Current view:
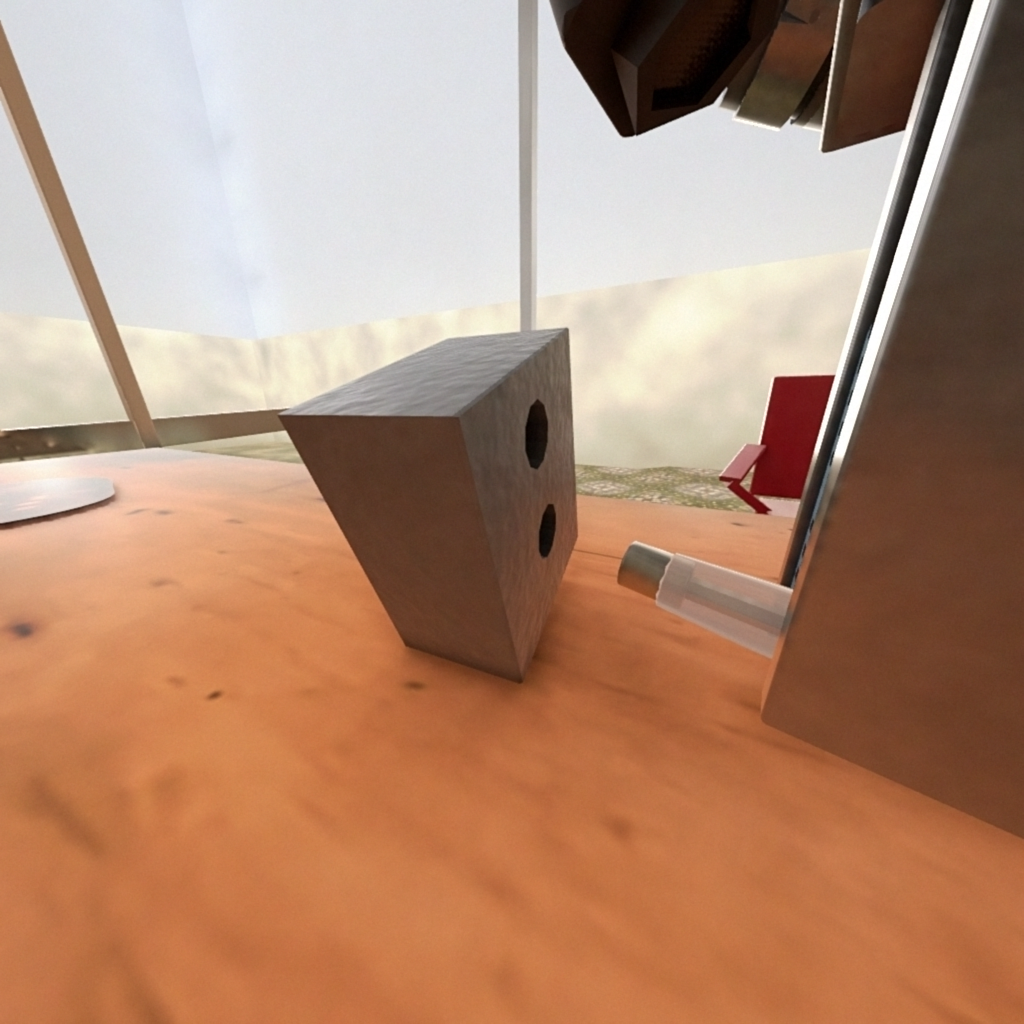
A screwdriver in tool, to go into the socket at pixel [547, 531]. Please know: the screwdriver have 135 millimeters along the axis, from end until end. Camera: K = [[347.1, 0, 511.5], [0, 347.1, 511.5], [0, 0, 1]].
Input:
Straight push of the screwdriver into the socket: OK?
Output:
No. Tilt the screwdriver's rear end 12° up in the image and 9° farther from the camera, pivoting on its leading end. Move the screwdriver 4.0 mm up in the image and 9.1 mm farther from the camera. Then push it straight in.
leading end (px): (625, 562)
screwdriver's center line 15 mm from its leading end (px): (714, 597)
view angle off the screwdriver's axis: 78°
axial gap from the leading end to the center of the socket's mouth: 18.5 mm
